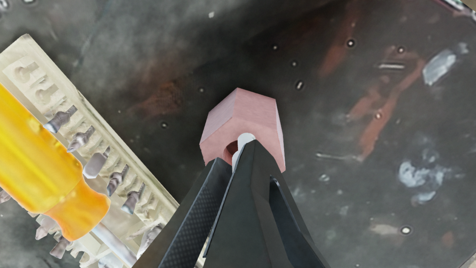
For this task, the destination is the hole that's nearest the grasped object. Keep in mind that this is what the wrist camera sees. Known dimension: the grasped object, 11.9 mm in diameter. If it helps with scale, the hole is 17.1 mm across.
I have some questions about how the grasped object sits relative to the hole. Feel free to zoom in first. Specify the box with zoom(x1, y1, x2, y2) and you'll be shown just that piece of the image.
zoom(150, 40, 320, 210)
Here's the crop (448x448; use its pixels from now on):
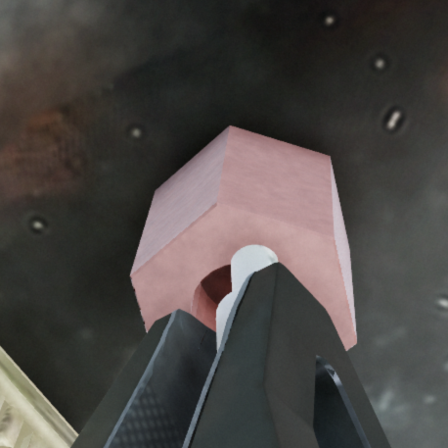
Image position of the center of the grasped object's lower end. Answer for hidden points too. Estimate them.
[254, 261]
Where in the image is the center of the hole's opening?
[244, 311]
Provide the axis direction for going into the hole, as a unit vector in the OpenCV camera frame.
[0.06, -0.42, 0.91]
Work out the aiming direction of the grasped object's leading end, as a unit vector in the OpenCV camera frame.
[-0.03, -0.66, 0.75]
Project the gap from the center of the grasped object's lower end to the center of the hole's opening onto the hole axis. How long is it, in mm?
8.0 mm
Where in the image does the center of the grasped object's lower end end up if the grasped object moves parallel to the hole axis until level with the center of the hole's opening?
[256, 238]
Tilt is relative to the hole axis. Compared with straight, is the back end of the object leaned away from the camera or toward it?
Away from the camera
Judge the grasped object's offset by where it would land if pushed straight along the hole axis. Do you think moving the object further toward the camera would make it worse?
Yes
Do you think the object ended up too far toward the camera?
Yes
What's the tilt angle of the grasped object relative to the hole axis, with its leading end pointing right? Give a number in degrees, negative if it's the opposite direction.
-6.1
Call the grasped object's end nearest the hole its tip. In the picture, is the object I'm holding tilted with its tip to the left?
Yes
